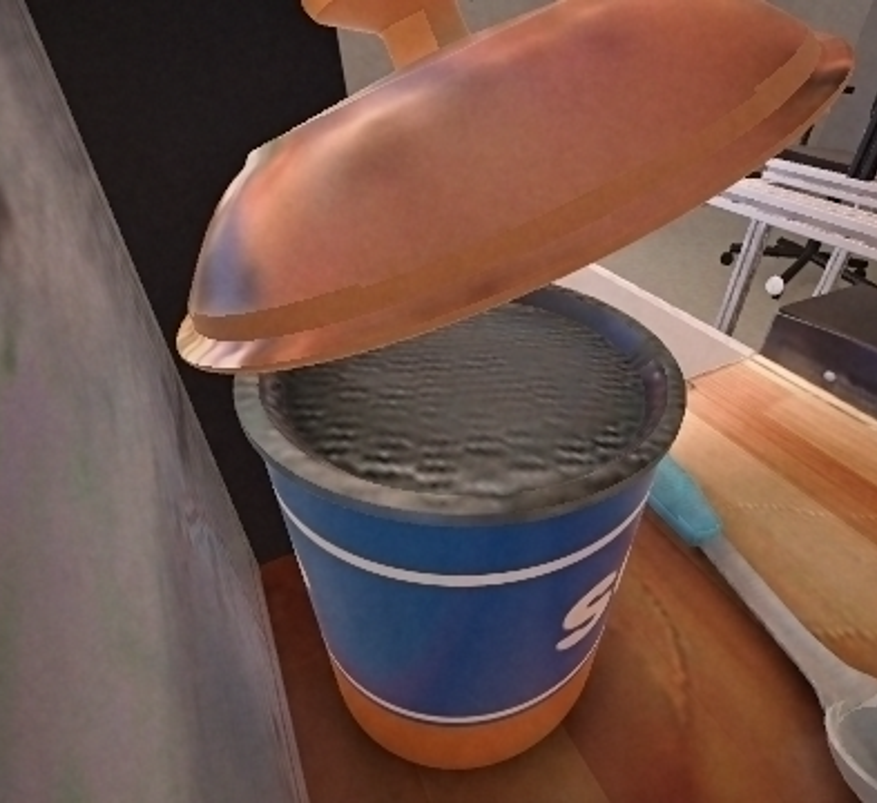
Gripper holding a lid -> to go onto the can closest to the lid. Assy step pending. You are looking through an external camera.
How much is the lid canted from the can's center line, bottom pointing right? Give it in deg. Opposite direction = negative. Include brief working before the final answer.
Bottom at (483, 175)
10 mm back along its center line: (449, 93)
If it were straight, that would be at (486, 87)
The difference has a component of 36.4 px left
At about 8.24 px/mm, that's 36.4 / 8.24 = 4.4 mm
Its upper end leans asin(4.4 / 10) = 26° that way, so its bottom points right
Answer: 26

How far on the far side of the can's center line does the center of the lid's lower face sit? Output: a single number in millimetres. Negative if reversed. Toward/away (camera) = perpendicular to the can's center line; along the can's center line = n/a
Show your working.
Bottom at (483, 175), can at (476, 349)
Gap along the axis ≈ 24.9 mm
Pushed straight on, it lands at (479, 337)
Its miss has a component of 12.6 px to the far side
Scale that way ≈ 3.02 px/mm
Offset = 12.6 / 3.02 = 4.2 mm
Answer: 4.2

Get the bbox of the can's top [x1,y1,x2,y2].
[232, 270, 688, 512]

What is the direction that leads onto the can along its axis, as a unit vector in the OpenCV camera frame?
[-0.10, 0.81, 0.58]

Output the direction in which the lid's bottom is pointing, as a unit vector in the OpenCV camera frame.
[0.35, 0.73, 0.59]

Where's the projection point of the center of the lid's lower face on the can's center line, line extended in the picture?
(480, 181)
